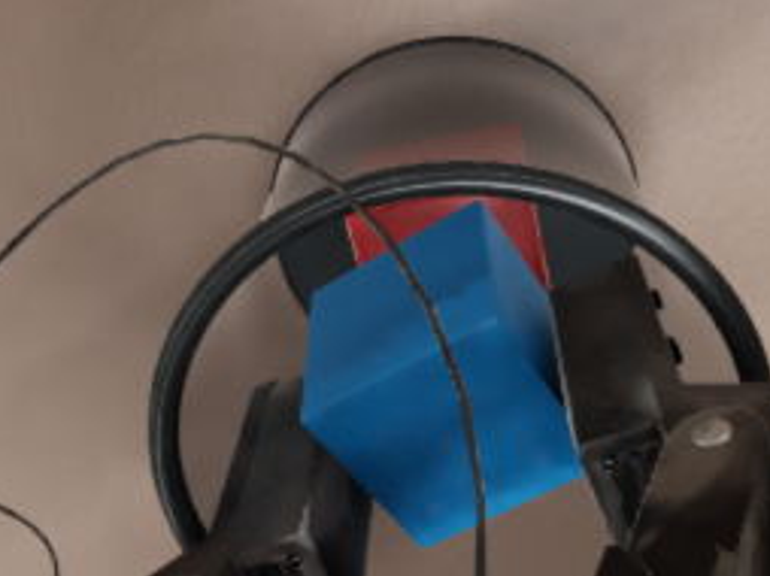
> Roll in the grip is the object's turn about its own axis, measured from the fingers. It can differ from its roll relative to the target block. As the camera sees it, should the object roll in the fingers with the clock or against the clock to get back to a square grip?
with the clock

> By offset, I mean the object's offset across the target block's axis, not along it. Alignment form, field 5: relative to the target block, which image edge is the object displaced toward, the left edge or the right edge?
Left edge

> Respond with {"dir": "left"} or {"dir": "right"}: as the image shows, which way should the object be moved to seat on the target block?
{"dir": "right"}

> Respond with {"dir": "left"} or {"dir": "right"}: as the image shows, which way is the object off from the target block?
{"dir": "left"}

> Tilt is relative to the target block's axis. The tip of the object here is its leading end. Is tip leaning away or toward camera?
toward

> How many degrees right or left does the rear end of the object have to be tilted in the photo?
3° left.

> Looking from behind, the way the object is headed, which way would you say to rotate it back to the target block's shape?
Clockwise.
